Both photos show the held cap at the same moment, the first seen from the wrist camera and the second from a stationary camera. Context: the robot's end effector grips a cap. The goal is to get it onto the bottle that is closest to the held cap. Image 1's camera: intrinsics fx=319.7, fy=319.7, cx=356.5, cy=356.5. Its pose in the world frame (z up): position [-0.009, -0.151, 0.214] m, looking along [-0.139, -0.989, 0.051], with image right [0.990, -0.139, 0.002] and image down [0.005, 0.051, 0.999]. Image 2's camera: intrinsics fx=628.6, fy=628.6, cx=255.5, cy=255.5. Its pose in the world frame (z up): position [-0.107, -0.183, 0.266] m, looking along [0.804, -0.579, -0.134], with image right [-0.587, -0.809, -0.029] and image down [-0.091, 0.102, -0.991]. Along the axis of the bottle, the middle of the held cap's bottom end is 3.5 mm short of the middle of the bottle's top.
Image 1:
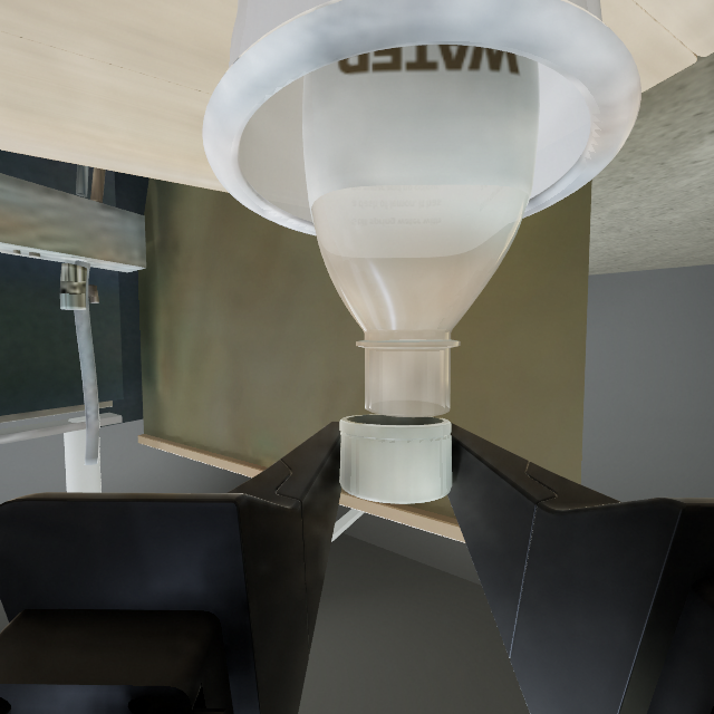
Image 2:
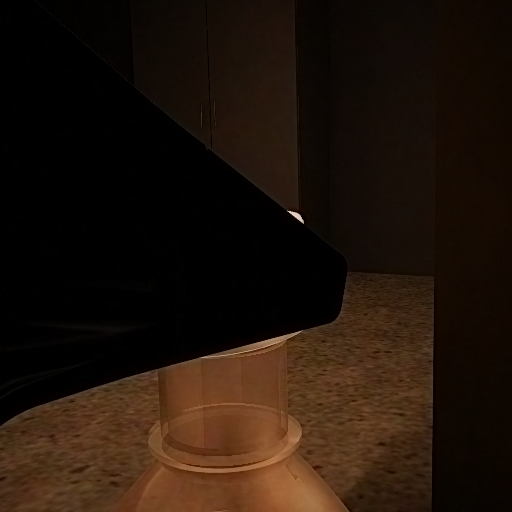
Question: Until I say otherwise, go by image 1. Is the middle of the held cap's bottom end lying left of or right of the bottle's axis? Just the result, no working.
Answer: Left
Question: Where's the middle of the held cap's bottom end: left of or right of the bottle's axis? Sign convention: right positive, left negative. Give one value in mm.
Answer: -4
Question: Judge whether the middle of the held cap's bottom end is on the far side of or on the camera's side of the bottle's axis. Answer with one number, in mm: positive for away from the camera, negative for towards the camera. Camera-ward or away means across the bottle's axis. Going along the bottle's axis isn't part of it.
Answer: -1
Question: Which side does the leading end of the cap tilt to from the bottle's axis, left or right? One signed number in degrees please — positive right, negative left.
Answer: -1
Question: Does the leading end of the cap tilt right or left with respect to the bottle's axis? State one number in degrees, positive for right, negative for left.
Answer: -1
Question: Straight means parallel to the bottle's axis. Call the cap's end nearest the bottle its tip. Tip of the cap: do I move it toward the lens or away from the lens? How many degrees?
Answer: Toward the lens, 8°
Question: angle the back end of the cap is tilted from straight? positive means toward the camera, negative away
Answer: +8°
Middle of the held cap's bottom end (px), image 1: (394, 419)
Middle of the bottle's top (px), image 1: (406, 407)
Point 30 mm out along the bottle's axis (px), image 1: (406, 505)
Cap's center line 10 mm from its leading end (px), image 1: (394, 453)
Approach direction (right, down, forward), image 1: [0.00, -1.00, -0.05]
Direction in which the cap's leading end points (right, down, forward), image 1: [0.01, -1.00, 0.08]
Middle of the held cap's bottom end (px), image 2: (229, 325)
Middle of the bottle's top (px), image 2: (221, 339)
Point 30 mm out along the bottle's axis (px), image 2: (216, 182)
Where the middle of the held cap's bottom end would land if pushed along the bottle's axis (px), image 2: (229, 343)
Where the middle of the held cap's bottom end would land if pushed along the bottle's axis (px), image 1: (394, 407)
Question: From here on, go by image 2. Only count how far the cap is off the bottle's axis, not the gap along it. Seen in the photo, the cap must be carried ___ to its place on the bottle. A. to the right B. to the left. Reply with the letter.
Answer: B
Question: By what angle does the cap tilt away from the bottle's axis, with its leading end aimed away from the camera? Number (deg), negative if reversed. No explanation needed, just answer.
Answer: 4
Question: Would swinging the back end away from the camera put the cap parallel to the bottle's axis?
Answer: Yes
